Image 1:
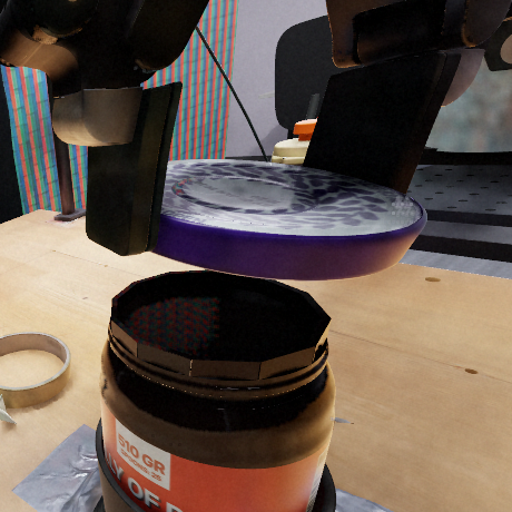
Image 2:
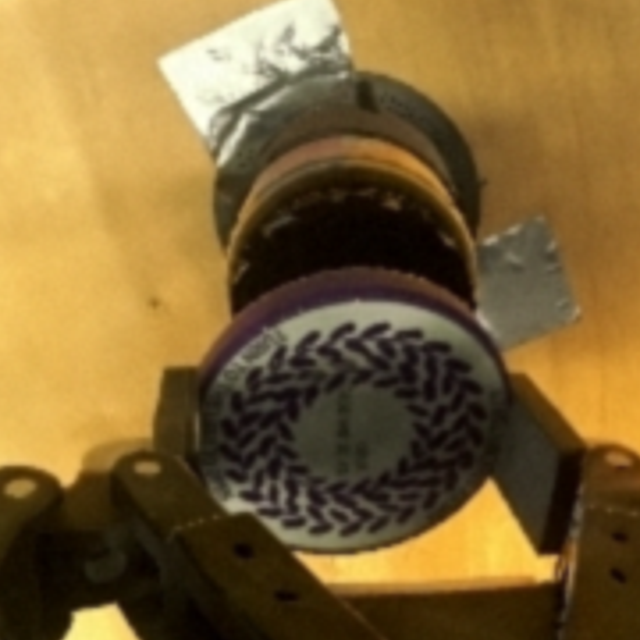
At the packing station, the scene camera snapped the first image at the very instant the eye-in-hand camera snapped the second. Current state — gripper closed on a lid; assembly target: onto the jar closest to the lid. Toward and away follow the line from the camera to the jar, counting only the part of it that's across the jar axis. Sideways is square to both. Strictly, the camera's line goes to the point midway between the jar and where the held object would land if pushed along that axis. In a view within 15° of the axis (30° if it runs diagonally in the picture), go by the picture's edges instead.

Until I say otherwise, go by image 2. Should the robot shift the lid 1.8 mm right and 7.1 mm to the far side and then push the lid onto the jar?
Not yet. That move goes the wrong way. Tilt the lid's back end 8° left and 9° to the near side, pivoting on its leading end. Move the lid 1.8 mm right and 7.1 mm to the near side. Then push it straight on.
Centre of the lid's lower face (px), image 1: [228, 223]
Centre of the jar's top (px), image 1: [204, 307]
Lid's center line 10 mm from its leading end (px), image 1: [241, 187]
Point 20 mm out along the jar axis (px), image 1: [208, 252]
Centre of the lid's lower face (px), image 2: [347, 410]
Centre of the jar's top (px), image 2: [353, 324]
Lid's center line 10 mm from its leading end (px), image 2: [355, 440]
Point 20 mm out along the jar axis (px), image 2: [354, 357]
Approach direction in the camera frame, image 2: [0.18, -0.35, 0.92]
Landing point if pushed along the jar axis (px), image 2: [346, 352]
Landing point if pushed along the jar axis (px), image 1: [220, 317]
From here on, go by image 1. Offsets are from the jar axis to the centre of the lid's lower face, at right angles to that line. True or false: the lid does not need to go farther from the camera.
False
